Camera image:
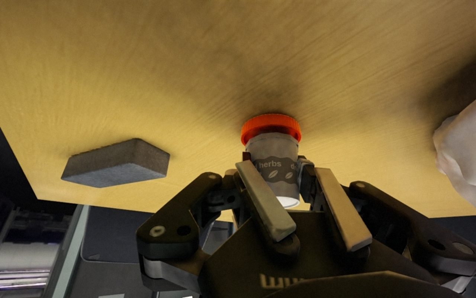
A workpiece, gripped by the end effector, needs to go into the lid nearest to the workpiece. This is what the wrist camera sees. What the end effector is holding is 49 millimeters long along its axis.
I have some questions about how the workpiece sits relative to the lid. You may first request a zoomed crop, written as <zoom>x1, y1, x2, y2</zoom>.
<zoom>210, 90, 320, 200</zoom>
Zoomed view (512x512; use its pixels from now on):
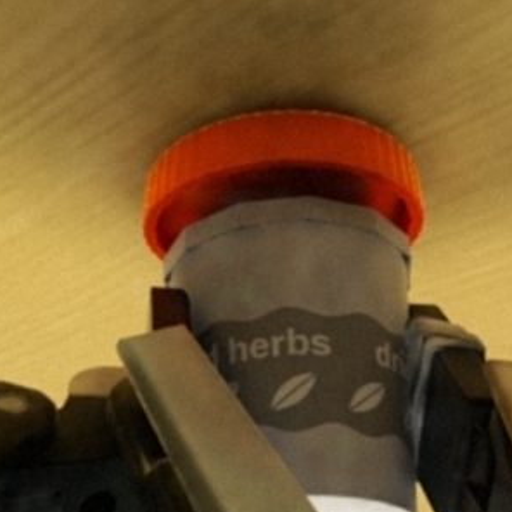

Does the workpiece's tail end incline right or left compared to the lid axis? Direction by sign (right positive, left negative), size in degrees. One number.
1

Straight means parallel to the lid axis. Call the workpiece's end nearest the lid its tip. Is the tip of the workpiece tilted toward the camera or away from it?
away

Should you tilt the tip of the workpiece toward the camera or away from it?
toward

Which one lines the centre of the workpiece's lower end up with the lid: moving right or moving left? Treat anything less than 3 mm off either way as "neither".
neither

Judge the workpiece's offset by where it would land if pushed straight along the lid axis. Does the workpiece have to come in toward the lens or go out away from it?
in

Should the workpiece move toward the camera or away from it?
toward
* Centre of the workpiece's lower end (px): (285, 264)
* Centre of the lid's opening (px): (280, 232)
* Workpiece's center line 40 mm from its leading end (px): (298, 472)
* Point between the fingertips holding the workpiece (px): (285, 343)
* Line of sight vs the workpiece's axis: 60°
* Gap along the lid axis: 0.5 cm
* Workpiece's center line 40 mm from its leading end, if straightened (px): (294, 477)
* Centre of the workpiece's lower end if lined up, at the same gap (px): (281, 256)
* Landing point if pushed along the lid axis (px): (284, 240)
